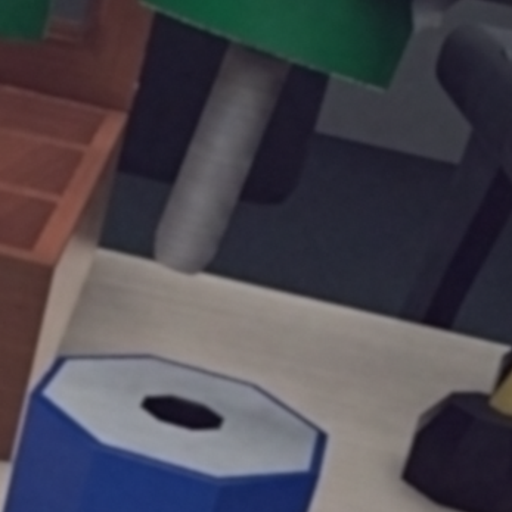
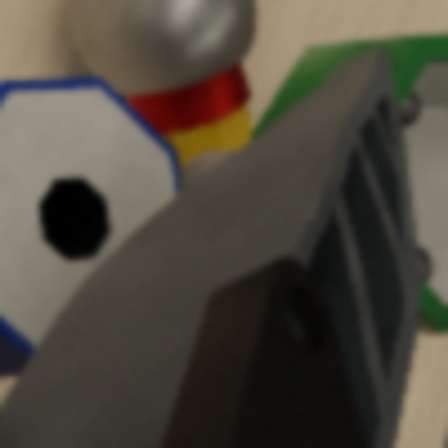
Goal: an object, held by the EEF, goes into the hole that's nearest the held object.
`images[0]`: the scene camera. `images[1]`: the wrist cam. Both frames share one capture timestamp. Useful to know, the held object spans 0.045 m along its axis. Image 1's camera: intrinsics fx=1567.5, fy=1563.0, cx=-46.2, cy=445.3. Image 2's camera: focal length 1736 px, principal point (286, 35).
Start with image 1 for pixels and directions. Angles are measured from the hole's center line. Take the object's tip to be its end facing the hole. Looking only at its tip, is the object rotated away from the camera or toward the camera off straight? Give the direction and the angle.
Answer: Toward the camera, 6°
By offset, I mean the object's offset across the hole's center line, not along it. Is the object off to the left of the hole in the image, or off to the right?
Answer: It's off to the left.
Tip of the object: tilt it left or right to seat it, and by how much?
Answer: Right by 7°
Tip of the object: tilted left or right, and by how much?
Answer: Left by 7°
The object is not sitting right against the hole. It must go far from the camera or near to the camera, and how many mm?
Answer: Near to the camera, by 4 mm.
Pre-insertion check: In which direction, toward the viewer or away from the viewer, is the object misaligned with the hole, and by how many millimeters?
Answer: Away from the viewer, 4 mm
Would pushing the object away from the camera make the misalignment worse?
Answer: Yes
